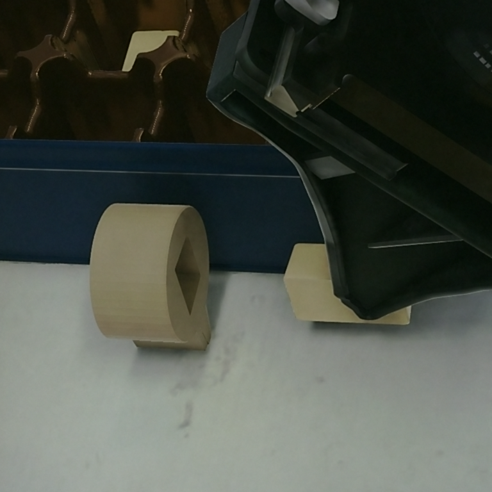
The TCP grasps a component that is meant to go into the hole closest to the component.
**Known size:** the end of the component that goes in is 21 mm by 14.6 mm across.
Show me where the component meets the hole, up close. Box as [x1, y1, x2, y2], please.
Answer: [160, 160, 380, 380]
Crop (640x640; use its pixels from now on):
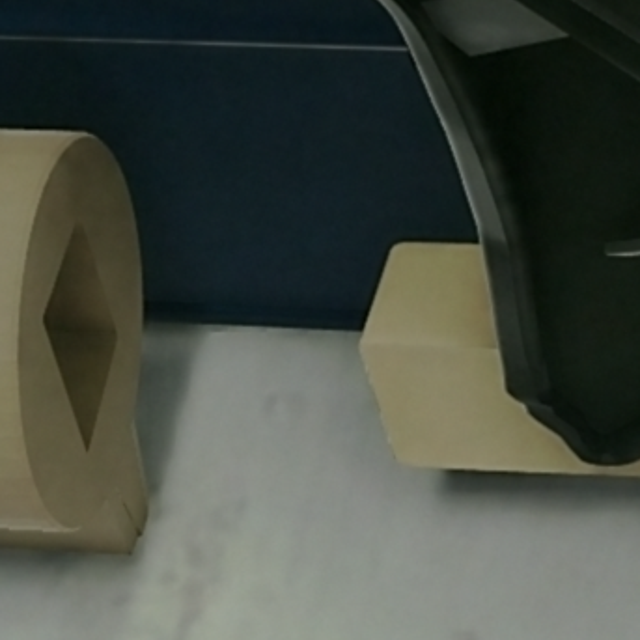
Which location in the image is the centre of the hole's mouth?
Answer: (82, 332)
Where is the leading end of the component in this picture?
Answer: (388, 351)
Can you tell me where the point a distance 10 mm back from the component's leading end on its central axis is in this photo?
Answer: (480, 354)
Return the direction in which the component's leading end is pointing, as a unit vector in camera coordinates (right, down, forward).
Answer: [-0.96, -0.02, 0.29]
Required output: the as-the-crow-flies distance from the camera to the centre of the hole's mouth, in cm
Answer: 50.2 cm
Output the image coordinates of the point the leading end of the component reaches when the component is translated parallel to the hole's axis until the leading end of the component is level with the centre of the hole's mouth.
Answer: (111, 340)
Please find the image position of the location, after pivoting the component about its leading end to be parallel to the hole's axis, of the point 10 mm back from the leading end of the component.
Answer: (480, 355)
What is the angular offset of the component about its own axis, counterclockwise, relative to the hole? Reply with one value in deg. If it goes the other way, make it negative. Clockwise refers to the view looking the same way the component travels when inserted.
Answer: 1
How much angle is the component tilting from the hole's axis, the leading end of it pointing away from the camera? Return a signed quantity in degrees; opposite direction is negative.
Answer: 1
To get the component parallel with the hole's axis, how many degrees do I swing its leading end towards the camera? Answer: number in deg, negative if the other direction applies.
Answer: 1
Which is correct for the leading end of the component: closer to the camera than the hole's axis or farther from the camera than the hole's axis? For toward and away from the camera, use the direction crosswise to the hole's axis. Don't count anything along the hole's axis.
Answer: farther
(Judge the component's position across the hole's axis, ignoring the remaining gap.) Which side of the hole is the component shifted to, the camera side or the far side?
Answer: The far side, 9.8 mm.
